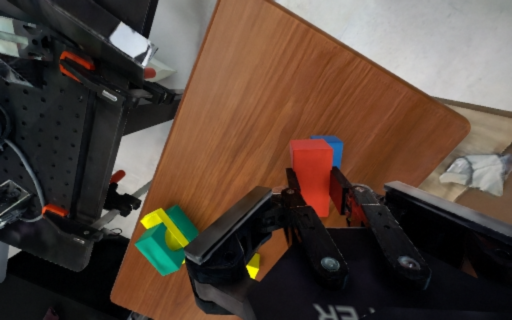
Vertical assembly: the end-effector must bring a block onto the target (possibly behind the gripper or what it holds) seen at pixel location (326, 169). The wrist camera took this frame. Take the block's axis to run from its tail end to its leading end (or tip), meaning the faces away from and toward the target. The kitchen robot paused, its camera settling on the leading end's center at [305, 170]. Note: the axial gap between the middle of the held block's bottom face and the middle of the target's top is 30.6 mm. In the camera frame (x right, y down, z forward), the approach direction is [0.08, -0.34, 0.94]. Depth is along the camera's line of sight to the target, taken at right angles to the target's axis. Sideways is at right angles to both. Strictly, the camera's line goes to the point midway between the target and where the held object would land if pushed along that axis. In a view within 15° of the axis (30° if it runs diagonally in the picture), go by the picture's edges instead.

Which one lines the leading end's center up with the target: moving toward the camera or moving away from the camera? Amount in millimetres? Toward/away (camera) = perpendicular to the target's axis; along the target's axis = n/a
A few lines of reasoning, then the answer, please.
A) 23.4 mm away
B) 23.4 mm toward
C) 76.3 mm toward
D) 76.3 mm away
Leading end at [305, 170], target at [326, 169]
Gap along the axis ≈ 30.6 mm
Pushed straight on, it lands at [301, 159]
Its miss has a component of 20.1 px toward the camera
Scale that way ≈ 0.86 px/mm
Offset = 20.1 / 0.86 = 23.4 mm
=> A
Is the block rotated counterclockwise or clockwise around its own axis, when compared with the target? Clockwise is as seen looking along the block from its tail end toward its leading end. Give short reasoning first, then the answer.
Across its leading end, its midline runs from [289, 171] to [322, 170]
Matched to the target, that would run from [289, 170] to [321, 170]
So it's rolled about 2° counterclockwise
=> counterclockwise
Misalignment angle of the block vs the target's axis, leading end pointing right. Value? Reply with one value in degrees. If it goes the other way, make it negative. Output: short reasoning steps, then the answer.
Leading end at [305, 170]
20 mm back along its center line: [309, 180]
If it were straight, that would be at [309, 180]
The difference has a component of 0.1 px right
At about 1.22 px/mm, that's 0.1 / 1.22 = 0.1 mm
Its tail end leans asin(0.1 / 20) = 0° that way
=> 0
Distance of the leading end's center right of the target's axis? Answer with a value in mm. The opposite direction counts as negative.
-18.4
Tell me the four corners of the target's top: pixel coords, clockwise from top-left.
[315, 142], [344, 142], [337, 194], [310, 193]
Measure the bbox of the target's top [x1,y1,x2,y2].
[310, 142, 344, 194]
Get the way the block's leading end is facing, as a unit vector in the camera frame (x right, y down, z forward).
[0.06, -0.35, 0.93]
